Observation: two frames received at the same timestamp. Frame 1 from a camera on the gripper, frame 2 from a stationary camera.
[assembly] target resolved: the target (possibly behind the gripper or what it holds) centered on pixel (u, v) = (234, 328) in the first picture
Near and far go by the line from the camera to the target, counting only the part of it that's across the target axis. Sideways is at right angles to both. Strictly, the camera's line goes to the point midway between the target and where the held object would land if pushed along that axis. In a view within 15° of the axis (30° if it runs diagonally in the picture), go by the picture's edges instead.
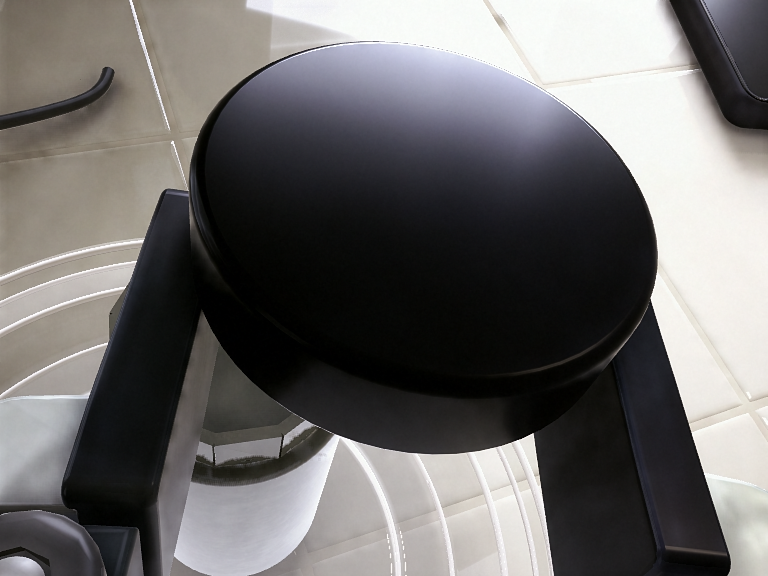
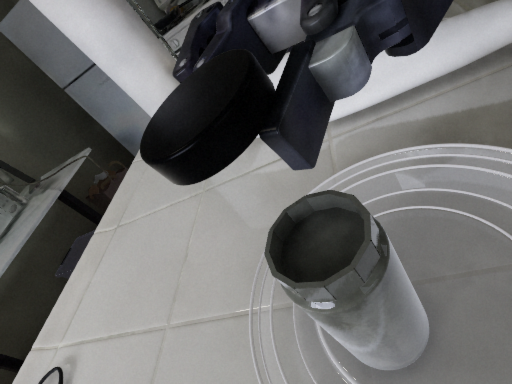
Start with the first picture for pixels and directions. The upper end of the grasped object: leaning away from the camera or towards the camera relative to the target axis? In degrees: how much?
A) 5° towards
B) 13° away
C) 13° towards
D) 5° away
D

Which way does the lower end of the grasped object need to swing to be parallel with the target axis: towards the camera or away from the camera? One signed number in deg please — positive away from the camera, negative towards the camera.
5

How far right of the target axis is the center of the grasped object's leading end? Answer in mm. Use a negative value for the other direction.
20.8

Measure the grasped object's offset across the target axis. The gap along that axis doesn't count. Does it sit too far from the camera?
No.
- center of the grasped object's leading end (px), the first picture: [409, 259]
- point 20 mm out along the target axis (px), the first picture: [234, 258]
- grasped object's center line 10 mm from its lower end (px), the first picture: [431, 193]
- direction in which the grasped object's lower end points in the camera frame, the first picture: [-0.19, 0.60, 0.77]
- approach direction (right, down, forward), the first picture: [-0.18, 0.53, 0.83]
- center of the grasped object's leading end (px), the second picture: [216, 128]
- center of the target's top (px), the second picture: [313, 234]
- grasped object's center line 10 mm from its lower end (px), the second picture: [195, 106]
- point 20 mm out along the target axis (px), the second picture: [286, 199]
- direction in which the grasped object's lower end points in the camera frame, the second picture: [0.57, 0.54, 0.62]
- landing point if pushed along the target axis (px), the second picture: [279, 204]
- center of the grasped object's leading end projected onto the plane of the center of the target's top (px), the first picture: [353, 412]
